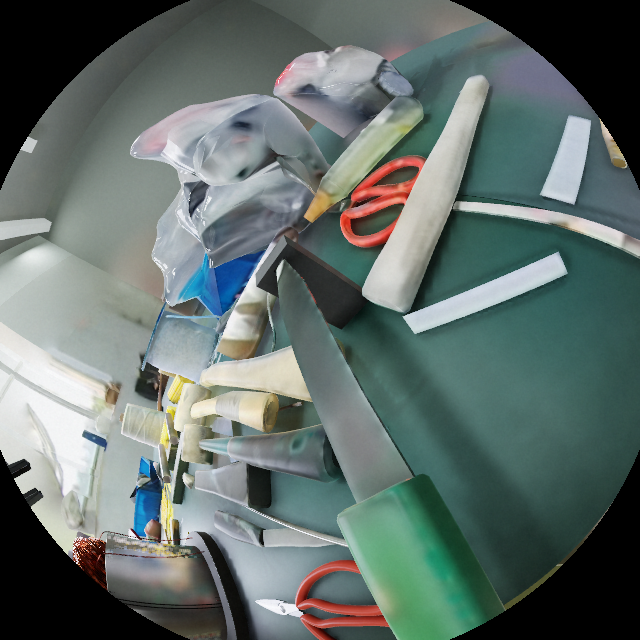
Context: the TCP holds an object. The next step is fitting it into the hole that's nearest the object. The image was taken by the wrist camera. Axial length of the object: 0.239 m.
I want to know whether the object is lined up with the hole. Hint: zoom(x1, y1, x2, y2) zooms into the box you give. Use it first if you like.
zoom(240, 240, 340, 340)
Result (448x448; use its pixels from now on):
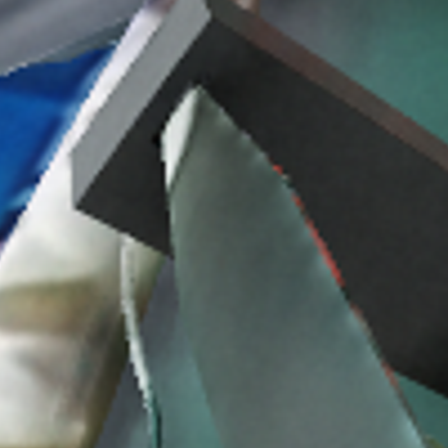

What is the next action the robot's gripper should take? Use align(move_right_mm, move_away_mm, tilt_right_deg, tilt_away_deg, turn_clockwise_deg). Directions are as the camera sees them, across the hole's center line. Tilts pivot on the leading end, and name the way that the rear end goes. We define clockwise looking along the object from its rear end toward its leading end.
align(0.0, 0.0, -5, 0, 0)
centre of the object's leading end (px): (183, 111)
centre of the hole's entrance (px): (182, 111)
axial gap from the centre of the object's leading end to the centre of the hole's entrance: 0 mm
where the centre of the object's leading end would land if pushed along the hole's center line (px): (183, 111)
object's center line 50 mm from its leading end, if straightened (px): (246, 340)
